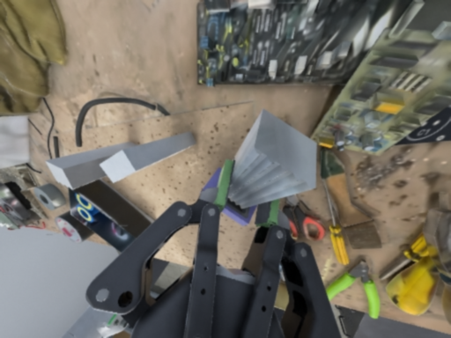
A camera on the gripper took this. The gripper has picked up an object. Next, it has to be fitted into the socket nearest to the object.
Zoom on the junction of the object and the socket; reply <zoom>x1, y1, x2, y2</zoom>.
<zoom>160, 90, 300, 230</zoom>
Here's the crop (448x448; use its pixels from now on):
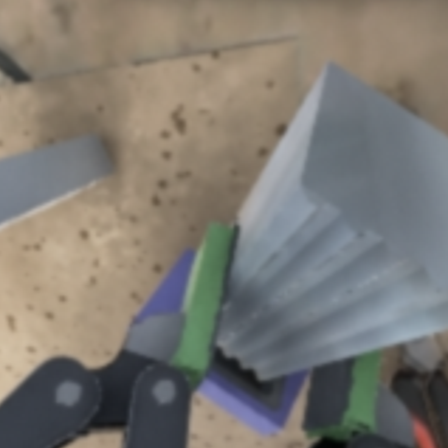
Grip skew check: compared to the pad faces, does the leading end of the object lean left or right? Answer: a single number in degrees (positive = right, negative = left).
0
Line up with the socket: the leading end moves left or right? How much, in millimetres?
Right, 3.6 mm
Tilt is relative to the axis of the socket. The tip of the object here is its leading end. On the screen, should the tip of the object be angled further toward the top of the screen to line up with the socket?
No
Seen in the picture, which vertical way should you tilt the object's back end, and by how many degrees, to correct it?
Up, 6°
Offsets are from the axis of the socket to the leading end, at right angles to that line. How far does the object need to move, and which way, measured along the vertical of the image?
3.6 mm toward the bottom
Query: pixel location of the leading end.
(235, 321)
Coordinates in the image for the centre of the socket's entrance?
(239, 336)
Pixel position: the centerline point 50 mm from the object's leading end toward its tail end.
(279, 284)
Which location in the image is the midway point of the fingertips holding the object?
(288, 268)
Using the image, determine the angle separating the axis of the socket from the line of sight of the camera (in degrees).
23 deg
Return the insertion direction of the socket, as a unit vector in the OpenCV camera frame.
[-0.22, 0.44, 0.87]
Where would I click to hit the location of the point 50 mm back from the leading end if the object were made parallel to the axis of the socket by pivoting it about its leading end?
(282, 267)
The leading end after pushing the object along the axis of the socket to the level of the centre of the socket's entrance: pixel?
(230, 327)
